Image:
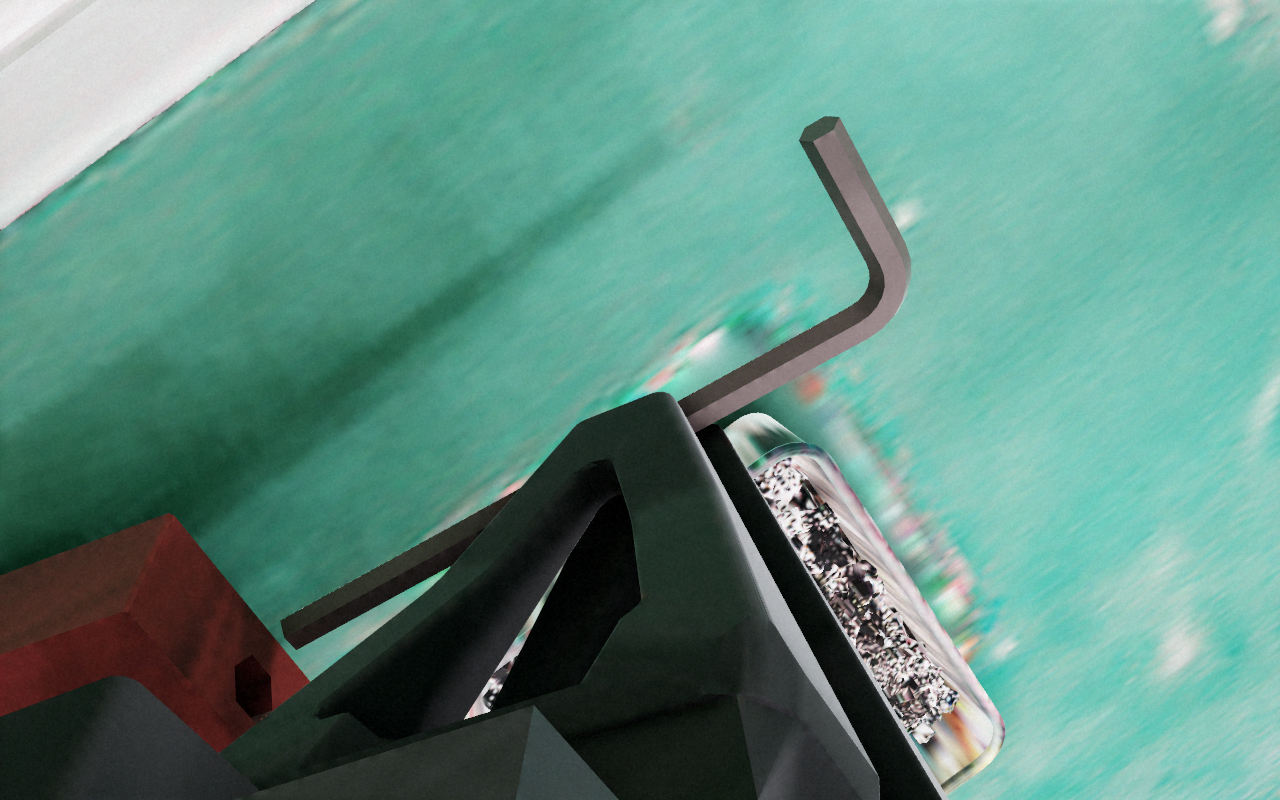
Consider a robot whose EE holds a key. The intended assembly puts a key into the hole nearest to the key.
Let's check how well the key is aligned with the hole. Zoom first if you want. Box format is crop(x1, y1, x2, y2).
crop(140, 420, 520, 800)
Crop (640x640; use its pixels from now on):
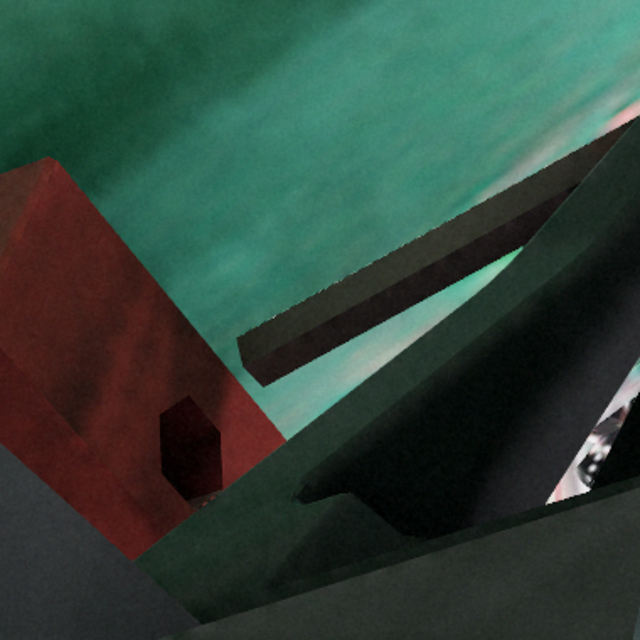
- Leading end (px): (256, 358)
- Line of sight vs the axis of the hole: 57.2 degrees
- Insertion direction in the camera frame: [-0.91, 0.33, 0.25]
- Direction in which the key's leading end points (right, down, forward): [-0.86, 0.48, 0.18]
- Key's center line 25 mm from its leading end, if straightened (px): (521, 269)
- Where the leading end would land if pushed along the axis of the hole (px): (185, 382)
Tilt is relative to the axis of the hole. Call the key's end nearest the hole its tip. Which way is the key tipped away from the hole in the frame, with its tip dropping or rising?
dropping
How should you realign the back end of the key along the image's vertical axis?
Tilt it down
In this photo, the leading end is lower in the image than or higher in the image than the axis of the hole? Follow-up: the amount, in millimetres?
Higher, 5.7 mm
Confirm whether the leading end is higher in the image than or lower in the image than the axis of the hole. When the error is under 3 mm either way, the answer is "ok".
Higher
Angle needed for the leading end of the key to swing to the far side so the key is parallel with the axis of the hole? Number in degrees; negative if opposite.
2.7
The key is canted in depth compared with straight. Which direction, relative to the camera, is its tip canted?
Toward the camera
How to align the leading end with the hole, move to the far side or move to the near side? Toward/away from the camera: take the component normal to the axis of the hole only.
Near side
